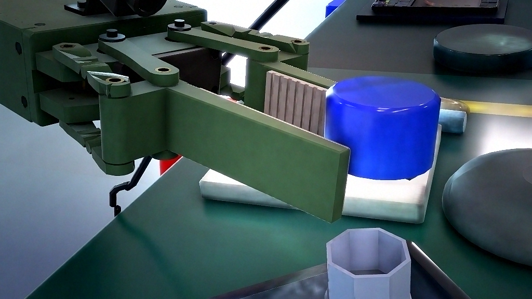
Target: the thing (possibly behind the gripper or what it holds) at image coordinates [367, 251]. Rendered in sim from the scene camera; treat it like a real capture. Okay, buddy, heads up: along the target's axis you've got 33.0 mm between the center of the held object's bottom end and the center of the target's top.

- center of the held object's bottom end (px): (377, 156)
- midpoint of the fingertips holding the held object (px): (375, 163)
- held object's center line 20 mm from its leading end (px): (382, 96)
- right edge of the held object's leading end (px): (433, 159)
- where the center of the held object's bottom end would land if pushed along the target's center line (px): (377, 241)

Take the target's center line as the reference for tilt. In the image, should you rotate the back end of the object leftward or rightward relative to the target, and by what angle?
Leftward, 4°

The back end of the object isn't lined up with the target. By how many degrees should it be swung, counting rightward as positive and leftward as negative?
-4°

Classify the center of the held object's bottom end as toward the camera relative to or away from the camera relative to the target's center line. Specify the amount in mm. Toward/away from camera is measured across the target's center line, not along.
away, 5.7 mm

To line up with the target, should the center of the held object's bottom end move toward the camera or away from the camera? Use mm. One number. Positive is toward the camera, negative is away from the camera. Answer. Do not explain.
5.7

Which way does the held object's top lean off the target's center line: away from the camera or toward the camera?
away

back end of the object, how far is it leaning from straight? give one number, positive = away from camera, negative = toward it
+4°

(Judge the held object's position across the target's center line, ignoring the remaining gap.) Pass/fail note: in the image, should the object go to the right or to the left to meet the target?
To the left

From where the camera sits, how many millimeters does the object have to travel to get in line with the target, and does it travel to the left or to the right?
3.5 mm, to the left
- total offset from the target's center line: 6.7 mm
